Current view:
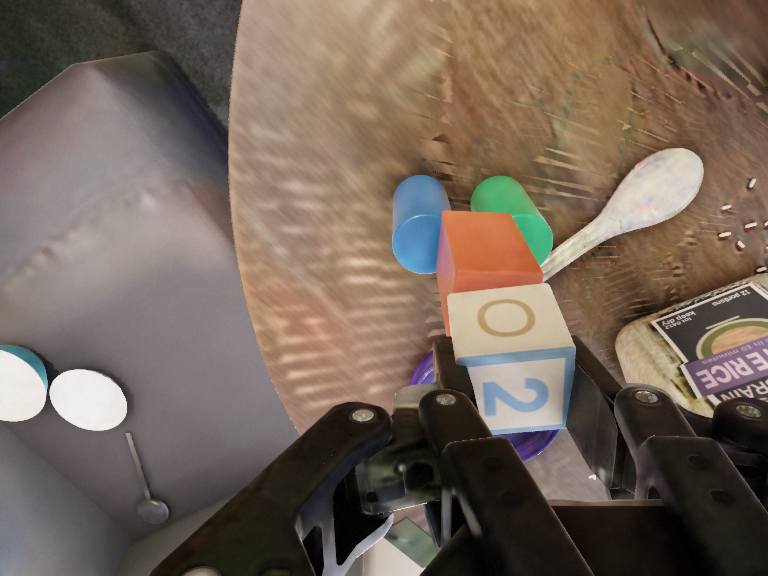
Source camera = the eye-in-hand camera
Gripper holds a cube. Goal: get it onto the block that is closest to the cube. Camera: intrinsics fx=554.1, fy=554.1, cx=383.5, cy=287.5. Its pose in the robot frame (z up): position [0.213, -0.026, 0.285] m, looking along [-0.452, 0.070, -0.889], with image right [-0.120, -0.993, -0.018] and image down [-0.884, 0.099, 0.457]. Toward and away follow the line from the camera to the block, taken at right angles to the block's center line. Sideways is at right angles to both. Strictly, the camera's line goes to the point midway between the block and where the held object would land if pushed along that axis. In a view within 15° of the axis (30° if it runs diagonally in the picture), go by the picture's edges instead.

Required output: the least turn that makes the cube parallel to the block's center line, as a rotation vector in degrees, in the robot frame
[1, 7, 0]

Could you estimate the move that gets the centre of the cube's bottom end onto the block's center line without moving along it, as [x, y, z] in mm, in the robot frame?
[-2.8, -0.9, 0.0]

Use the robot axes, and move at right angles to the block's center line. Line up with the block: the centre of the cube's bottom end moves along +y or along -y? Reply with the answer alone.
-y

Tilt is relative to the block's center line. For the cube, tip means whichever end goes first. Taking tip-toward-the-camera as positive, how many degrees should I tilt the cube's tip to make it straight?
-6.3 degrees

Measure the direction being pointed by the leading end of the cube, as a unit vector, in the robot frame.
[0.12, -0.01, -0.99]

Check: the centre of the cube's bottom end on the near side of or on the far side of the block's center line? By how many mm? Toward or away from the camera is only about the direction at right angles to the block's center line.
3 mm to the near side

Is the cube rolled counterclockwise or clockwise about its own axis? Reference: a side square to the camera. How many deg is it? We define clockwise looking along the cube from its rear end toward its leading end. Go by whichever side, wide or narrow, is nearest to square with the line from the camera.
9.3 deg clockwise

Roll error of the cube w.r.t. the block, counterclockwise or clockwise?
Counterclockwise

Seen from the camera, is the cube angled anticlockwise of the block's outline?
Yes

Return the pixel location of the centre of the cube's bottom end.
(498, 326)

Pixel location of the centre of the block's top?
(494, 310)

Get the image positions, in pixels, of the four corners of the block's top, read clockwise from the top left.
(455, 268), (545, 273), (530, 349), (446, 344)

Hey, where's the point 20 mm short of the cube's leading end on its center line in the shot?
(509, 369)

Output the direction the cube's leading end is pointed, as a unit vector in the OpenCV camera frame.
[0.02, -0.56, 0.83]

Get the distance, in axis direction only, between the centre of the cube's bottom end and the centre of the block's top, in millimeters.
15

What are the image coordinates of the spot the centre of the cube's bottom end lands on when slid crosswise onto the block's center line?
(502, 333)

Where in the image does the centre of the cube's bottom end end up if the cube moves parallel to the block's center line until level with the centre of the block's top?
(491, 303)

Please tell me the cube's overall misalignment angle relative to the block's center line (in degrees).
6.7
